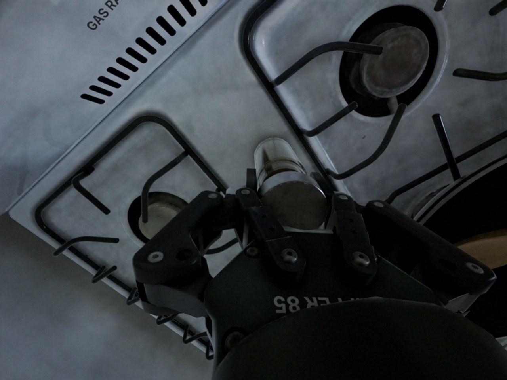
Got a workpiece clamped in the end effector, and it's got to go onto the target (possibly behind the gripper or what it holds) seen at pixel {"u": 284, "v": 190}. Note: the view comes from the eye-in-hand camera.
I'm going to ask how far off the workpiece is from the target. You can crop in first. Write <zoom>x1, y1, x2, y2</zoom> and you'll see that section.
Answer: <zoom>240, 140, 340, 240</zoom>
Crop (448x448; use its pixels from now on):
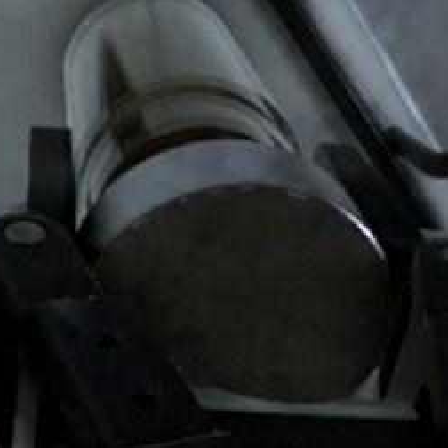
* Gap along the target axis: 20.7 mm
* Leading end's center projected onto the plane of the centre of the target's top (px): (196, 217)
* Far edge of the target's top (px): (227, 320)
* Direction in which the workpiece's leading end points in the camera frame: [-0.03, -0.47, 0.88]
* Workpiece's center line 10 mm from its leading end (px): (227, 313)
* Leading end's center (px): (215, 276)
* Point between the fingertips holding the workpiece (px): (184, 180)
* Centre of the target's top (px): (197, 226)
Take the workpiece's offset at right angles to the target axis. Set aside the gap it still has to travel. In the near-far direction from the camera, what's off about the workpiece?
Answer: It's too near the camera.
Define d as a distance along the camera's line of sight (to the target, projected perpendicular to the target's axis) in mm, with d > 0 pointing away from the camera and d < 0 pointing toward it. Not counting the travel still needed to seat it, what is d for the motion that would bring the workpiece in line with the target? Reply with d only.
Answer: 1.7
